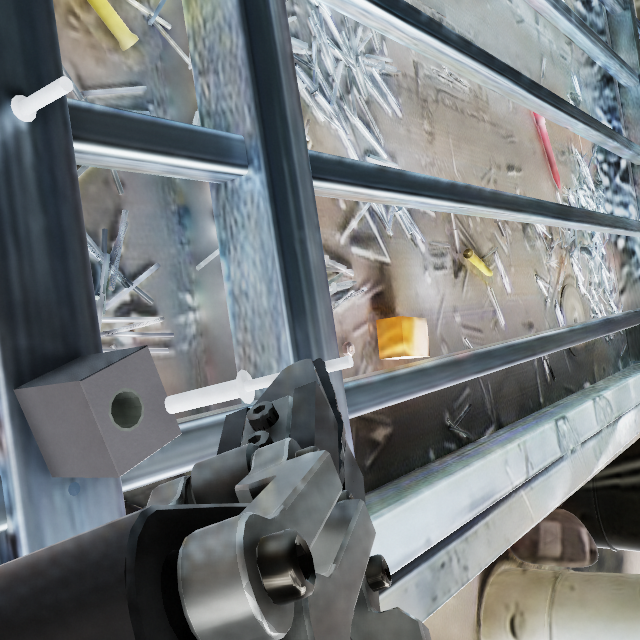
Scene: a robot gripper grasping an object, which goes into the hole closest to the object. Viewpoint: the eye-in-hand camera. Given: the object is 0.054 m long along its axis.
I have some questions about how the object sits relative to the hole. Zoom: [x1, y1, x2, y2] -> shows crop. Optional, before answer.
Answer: [30, 320, 260, 550]
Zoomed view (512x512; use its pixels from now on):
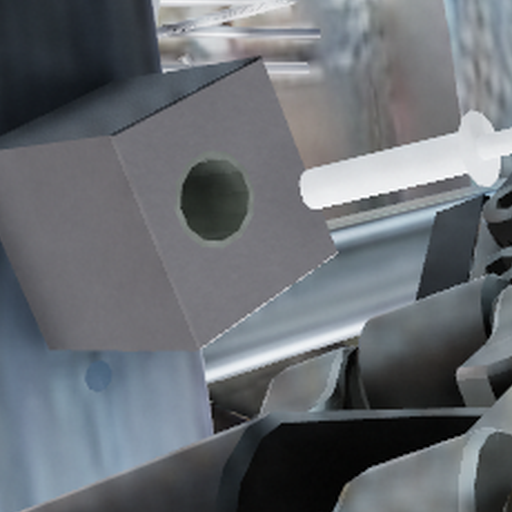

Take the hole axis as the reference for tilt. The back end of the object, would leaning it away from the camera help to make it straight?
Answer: No

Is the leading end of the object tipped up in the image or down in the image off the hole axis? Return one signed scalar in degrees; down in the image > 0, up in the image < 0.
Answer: 7

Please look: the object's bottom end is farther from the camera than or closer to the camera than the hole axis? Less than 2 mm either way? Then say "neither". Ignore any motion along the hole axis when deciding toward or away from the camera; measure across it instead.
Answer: closer
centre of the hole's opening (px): (215, 199)
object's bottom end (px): (312, 189)
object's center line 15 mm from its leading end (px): (414, 164)
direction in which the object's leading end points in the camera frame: [-0.89, 0.25, 0.39]
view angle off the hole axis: 38°
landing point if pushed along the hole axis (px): (188, 200)
